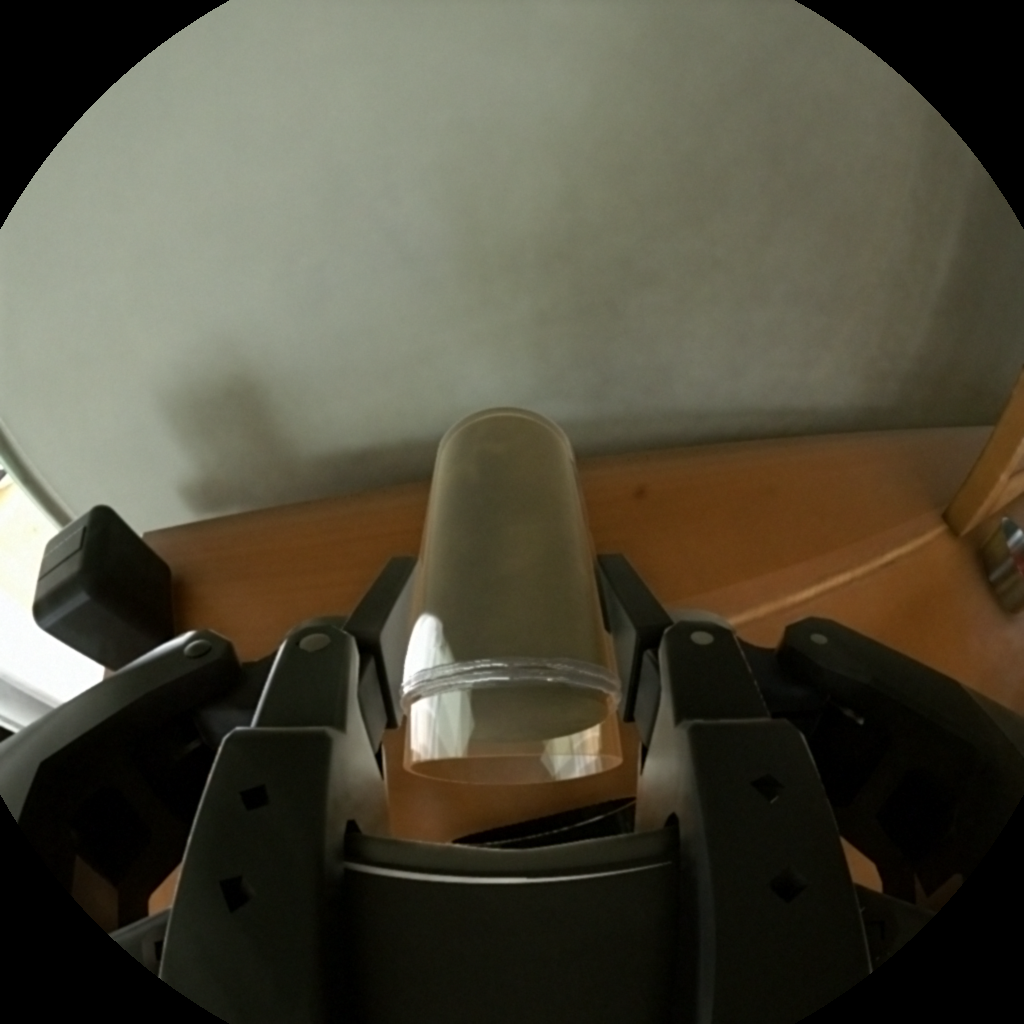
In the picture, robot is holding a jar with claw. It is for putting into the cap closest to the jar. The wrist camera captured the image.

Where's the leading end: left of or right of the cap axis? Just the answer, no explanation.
left
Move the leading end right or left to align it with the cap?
right
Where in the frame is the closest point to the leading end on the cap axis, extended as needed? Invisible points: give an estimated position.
(531, 772)
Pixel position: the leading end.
(513, 773)
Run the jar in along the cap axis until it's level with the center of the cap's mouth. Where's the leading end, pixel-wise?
(529, 836)
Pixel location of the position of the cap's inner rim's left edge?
(451, 840)
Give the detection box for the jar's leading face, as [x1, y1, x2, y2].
[403, 753, 622, 784]
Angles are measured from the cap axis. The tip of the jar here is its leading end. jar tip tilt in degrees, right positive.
-11
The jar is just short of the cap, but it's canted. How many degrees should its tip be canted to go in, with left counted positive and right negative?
-11°
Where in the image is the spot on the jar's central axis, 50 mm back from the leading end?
(507, 560)
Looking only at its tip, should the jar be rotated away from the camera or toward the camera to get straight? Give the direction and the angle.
Away from the camera, 6°
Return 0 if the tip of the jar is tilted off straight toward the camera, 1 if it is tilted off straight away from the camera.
0
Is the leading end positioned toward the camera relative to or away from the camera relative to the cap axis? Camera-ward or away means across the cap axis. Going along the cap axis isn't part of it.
toward
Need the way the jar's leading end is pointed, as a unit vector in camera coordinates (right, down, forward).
[0.03, 0.71, -0.71]
